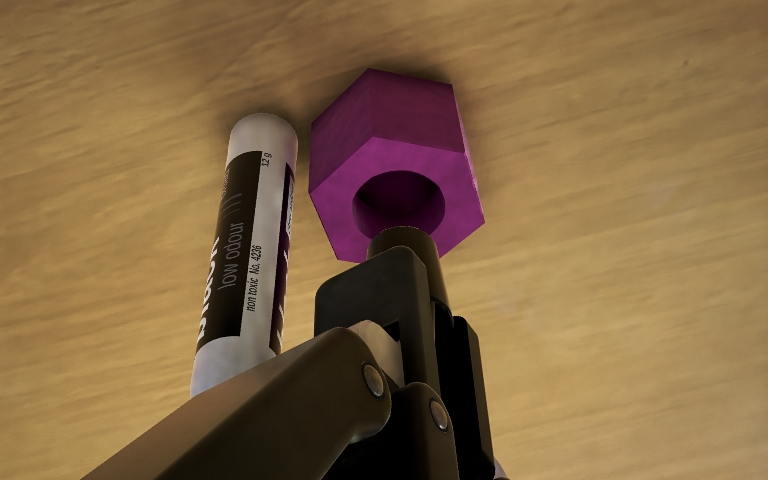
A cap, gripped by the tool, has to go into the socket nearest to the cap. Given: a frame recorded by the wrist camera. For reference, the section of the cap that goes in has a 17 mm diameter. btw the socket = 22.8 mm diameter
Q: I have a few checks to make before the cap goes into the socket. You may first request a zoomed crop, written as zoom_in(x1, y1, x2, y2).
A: zoom_in(230, 20, 530, 320)
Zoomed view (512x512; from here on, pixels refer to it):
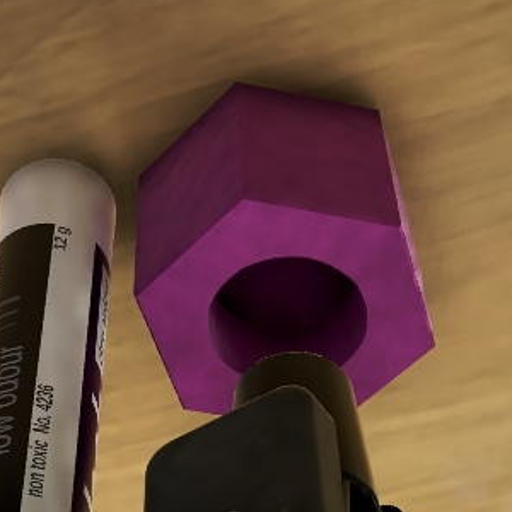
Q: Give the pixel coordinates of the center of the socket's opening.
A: [287, 322]
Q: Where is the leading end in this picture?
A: [293, 397]
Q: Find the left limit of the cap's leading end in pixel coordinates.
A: [233, 401]
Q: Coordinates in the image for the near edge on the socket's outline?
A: [281, 256]
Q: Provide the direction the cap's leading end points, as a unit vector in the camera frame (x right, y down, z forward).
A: [-0.03, -0.64, 0.77]
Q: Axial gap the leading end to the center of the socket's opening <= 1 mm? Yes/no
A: No
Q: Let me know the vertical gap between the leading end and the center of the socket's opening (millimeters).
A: 26
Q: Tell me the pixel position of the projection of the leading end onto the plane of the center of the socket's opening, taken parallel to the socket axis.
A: [283, 278]
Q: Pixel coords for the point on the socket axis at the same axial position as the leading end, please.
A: [297, 443]
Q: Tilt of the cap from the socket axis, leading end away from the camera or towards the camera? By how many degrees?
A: 0°
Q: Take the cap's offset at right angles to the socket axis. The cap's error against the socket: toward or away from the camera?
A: Toward
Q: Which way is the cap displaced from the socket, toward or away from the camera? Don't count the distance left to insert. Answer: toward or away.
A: toward
